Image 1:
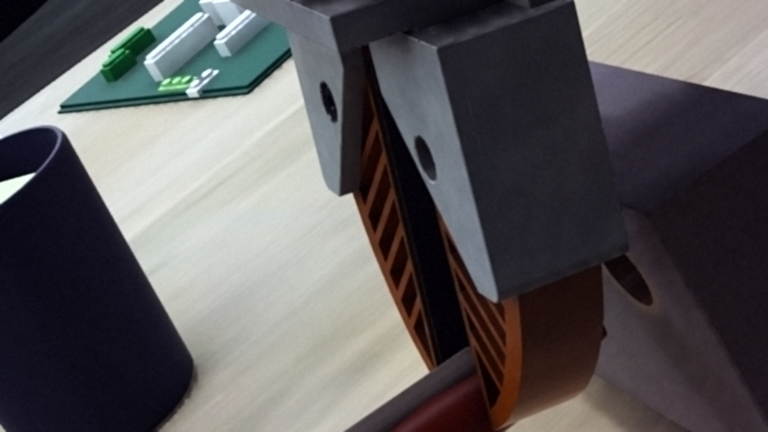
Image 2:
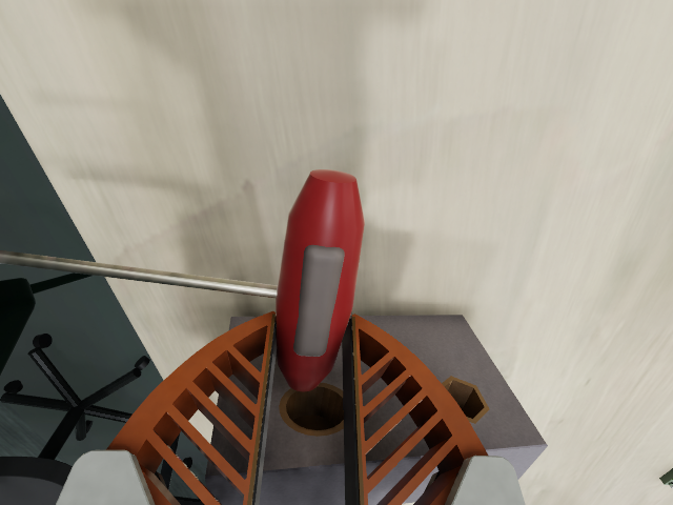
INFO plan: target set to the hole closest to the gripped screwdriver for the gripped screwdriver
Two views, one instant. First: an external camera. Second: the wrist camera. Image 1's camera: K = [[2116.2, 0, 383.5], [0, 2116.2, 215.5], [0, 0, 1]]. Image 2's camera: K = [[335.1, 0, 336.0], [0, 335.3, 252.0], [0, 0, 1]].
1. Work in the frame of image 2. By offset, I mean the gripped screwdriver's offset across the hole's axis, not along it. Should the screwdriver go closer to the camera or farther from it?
Closer
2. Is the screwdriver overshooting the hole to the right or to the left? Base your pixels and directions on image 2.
left
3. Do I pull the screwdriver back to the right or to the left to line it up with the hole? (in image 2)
right
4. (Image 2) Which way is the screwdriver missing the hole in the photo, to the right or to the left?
It's missing it to the left.
